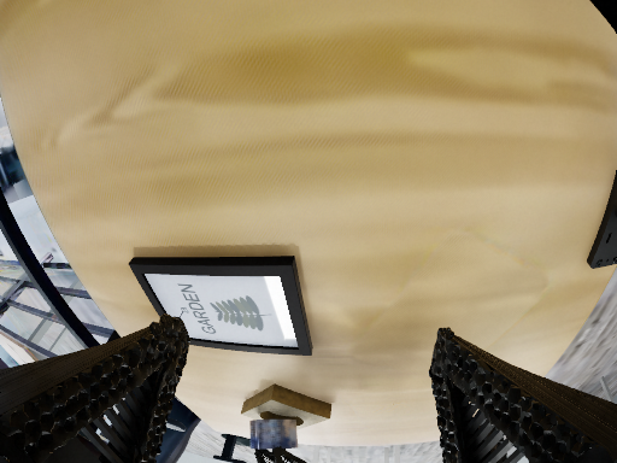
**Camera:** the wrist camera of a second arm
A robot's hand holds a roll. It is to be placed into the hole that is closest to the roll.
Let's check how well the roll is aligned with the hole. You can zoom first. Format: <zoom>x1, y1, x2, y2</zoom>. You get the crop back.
<zoom>210, 333, 340, 463</zoom>
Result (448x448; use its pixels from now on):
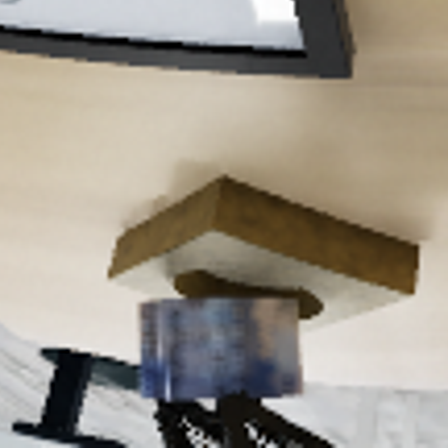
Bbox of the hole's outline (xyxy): [172, 269, 324, 321]
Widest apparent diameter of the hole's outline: 155 px
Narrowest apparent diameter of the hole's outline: 45 px
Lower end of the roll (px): x=217, y=303

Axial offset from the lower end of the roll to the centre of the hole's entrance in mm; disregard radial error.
Can't tell exactly from this far: roughly 0 to 24 mm. A closer look would settle it.
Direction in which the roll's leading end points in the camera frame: [-0.08, -0.74, 0.67]
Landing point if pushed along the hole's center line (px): x=222, y=280

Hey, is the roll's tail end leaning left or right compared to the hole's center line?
Right

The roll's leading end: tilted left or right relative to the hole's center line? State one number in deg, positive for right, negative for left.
-13
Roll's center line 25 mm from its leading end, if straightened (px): x=209, y=345
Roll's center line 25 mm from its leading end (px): x=219, y=348
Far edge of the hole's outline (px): x=242, y=318

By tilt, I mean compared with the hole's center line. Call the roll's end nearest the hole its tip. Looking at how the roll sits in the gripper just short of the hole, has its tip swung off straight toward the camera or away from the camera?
Its tip has swung 13° toward the camera.

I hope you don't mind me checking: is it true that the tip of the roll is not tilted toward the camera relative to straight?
No

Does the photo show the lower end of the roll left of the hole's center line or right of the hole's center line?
Left
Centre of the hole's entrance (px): x=247, y=297
